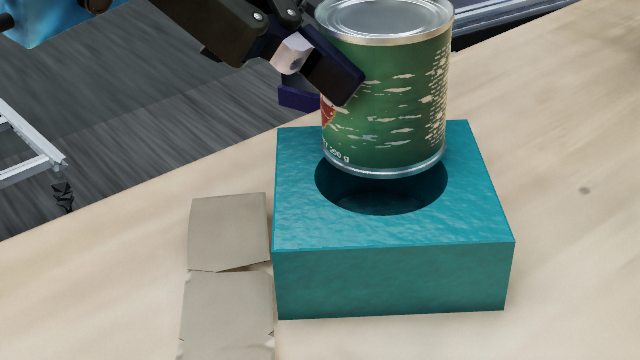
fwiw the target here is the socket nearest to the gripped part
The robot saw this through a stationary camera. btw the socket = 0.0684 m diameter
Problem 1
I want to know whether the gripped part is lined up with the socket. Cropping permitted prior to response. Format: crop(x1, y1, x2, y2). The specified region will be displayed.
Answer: crop(200, 0, 560, 360)
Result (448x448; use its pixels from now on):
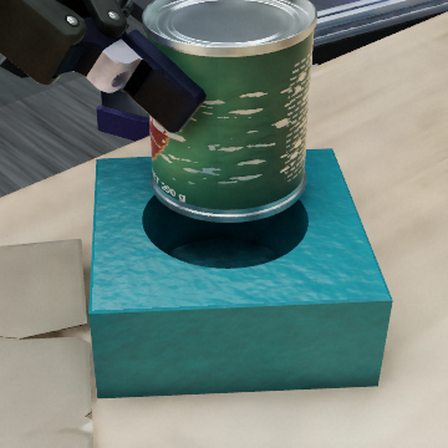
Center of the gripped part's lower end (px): (227, 179)
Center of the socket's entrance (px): (224, 216)
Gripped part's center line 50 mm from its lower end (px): (228, 74)
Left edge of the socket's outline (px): (142, 215)
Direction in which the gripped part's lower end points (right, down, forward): [0.05, 0.82, 0.57]
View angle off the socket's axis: 54.8°
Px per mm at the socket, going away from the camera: 1.4
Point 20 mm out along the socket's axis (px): (225, 176)
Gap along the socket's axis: 2.1 mm
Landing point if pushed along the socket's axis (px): (227, 183)
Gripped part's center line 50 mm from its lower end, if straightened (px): (229, 74)
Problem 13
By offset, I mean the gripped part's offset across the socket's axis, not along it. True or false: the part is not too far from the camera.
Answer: False
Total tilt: 1.2°
